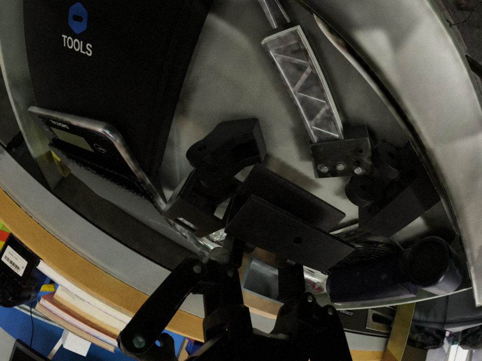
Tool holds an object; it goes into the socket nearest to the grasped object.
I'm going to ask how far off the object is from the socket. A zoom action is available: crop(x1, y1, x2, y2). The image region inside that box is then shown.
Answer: crop(170, 160, 350, 340)
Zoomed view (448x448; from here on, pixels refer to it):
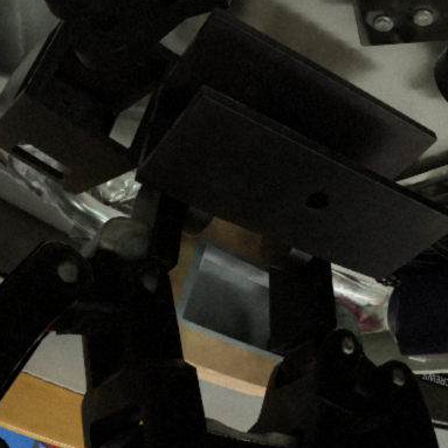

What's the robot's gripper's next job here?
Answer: Swing the object's back end 18° down in the image and 3° closer to the camera, pivoting on its leading end. Move the object 2.31 cm down in the image and 1.23 cm farther from the camera. Then push it straight in.

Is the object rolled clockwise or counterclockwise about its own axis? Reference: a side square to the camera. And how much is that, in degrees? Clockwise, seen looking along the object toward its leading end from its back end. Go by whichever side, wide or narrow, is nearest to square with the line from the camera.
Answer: Counterclockwise, 35°
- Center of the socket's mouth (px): (249, 304)
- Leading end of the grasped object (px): (223, 234)
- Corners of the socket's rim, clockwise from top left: (206, 242), (305, 290), (288, 359), (181, 318)
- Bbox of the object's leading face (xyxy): [161, 195, 278, 264]
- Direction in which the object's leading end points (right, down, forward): [-0.47, 0.67, 0.57]
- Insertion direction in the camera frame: [-0.51, 0.41, 0.76]
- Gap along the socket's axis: 0.90 cm
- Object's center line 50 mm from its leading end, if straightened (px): (346, 199)
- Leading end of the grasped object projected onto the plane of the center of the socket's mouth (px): (206, 238)
